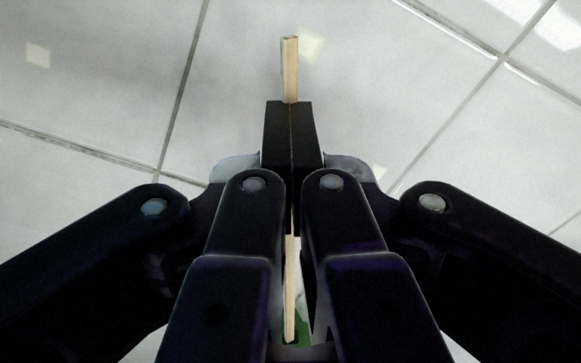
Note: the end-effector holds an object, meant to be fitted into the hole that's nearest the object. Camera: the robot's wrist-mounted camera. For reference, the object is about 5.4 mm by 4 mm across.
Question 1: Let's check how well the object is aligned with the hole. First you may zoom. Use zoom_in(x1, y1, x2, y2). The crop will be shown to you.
zoom_in(240, 263, 340, 363)
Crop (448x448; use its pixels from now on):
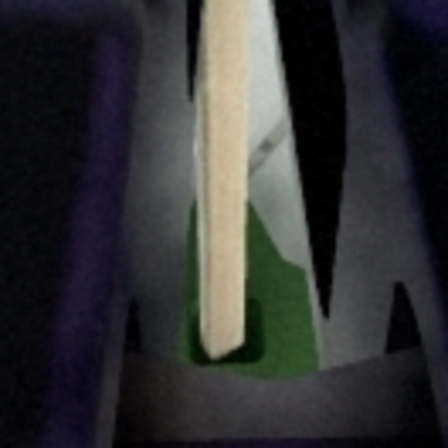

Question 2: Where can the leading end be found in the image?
(222, 339)

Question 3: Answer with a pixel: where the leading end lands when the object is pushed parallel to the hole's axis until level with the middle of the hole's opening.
(222, 352)

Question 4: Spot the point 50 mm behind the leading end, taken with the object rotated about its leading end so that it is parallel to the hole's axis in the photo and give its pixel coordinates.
(220, 133)

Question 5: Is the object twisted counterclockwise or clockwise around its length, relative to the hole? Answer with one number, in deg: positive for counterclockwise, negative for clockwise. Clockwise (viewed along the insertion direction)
26

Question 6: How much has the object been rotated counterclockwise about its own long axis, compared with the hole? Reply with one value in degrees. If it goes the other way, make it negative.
26

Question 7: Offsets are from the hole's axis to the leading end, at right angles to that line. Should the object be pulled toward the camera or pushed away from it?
pushed

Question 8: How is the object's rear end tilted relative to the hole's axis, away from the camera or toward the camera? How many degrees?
toward, 2°

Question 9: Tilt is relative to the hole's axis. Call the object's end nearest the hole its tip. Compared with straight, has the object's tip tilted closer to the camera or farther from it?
Farther from the camera.
